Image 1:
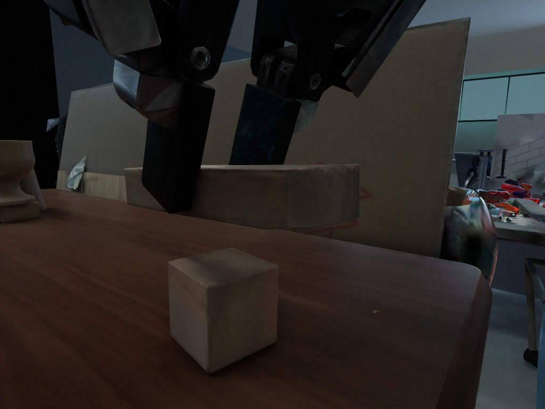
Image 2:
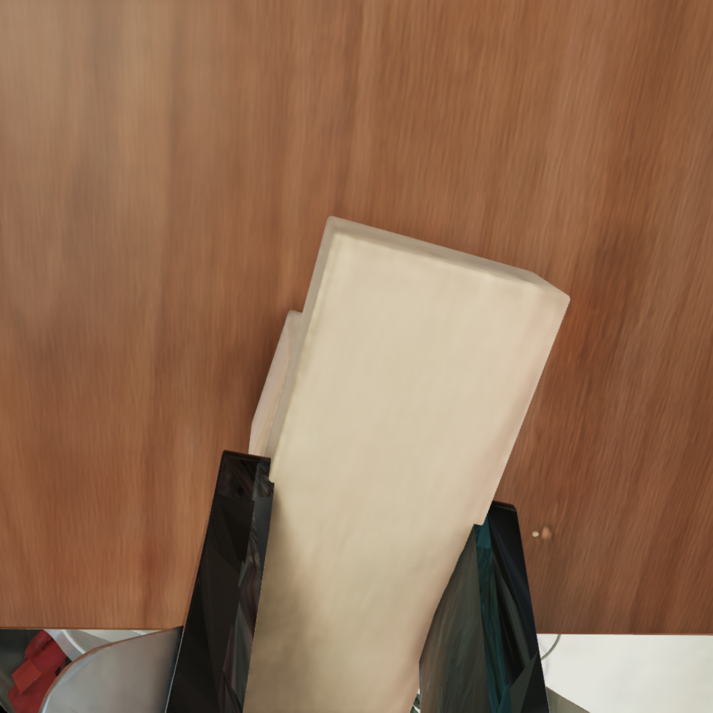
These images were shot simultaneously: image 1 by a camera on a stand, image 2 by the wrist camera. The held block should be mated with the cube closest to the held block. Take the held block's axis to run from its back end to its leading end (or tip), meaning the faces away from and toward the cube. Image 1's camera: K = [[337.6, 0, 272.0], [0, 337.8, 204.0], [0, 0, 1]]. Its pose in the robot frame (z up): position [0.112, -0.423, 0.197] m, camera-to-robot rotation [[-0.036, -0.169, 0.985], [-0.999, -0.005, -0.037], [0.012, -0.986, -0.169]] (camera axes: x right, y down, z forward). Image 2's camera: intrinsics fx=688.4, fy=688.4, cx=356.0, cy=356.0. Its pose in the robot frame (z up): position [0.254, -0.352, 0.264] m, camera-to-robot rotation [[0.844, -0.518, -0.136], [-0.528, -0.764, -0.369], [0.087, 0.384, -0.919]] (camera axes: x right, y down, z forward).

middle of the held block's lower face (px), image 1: [221, 210]
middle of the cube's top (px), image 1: [222, 263]
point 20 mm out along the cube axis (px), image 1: [221, 207]
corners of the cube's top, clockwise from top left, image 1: [165, 260], [233, 246], [280, 265], [207, 287]
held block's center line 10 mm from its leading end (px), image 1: [219, 180]
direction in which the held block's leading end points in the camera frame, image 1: [0.03, 0.99, 0.14]
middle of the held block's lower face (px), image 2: [344, 522]
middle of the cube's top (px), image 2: [340, 455]
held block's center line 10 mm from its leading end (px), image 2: [349, 561]
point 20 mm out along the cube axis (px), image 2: [348, 523]
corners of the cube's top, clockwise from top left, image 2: [288, 362], [443, 407], [386, 538], [239, 503]
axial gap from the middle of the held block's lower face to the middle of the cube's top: 19.1 mm
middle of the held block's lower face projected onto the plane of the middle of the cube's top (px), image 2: [336, 457]
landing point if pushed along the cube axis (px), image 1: [222, 263]

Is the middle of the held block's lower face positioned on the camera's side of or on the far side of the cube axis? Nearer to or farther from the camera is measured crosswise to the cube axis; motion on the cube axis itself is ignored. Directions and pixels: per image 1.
camera's side

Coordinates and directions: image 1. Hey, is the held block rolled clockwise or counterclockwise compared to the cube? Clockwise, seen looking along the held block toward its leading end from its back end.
counterclockwise

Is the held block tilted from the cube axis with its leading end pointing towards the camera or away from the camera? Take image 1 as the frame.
towards

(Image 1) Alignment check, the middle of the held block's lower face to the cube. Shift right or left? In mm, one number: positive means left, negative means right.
-0.1

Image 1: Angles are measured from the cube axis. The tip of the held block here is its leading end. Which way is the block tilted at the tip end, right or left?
Right

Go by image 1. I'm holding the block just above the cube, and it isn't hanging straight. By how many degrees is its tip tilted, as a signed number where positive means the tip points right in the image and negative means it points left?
2°
